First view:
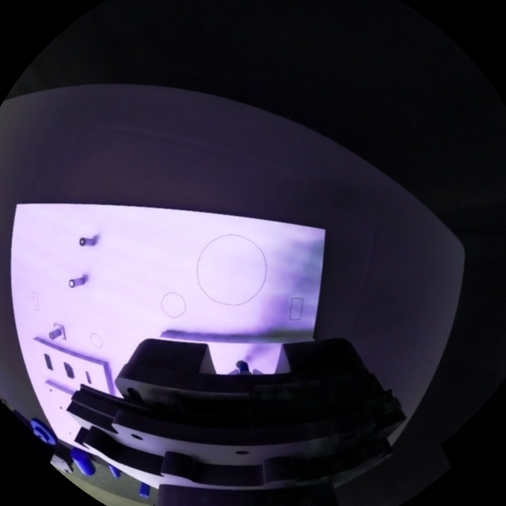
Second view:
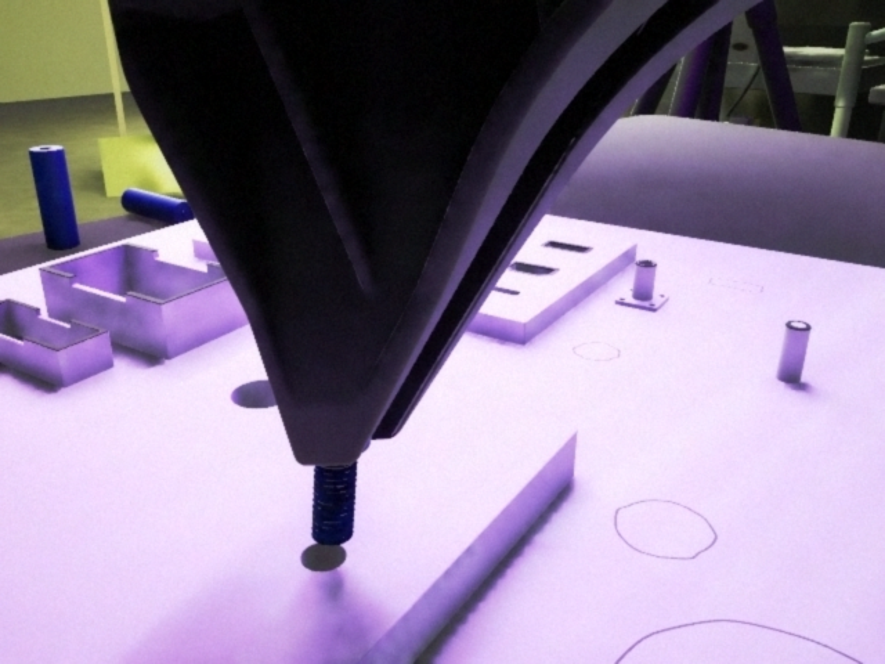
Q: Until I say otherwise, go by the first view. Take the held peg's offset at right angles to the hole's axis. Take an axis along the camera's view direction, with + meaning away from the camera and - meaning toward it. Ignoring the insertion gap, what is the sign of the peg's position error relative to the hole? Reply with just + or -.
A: -

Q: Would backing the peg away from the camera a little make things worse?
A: No

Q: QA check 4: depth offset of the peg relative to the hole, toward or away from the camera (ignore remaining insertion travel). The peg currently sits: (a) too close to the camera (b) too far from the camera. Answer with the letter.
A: a

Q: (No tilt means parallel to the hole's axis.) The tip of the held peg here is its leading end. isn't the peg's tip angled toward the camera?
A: no

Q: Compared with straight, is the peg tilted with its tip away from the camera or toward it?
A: It's tilted with its tip away from the camera.

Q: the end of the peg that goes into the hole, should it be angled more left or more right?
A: left

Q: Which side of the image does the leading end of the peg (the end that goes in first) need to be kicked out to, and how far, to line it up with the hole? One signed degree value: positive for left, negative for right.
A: 4°

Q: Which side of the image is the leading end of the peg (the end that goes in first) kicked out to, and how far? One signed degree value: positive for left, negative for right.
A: -4°

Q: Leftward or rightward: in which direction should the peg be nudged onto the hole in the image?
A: Leftward

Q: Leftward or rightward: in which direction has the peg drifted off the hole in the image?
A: Rightward
